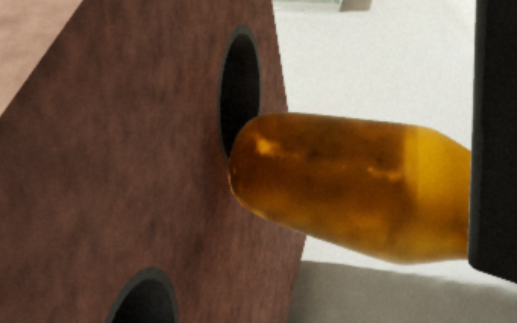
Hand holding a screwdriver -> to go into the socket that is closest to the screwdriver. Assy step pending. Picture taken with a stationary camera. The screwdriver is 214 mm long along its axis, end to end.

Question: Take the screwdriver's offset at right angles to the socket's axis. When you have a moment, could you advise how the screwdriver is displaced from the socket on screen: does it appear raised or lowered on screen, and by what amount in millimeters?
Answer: Lowered, 10.5 mm
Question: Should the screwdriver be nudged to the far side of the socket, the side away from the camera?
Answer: Yes
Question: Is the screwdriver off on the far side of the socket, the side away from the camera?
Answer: No
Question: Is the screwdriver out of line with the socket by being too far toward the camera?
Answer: Yes
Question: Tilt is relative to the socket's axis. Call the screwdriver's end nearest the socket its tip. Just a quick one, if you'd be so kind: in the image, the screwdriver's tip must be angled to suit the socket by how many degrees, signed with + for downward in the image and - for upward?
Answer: +8°
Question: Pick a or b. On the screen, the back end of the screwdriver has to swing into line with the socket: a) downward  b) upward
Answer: b
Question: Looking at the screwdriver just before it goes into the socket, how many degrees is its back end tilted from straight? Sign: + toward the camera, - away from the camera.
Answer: -3°
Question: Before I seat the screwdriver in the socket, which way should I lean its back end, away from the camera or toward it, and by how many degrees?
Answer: Toward the camera, by 3 degrees.
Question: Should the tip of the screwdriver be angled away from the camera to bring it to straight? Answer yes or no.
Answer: yes
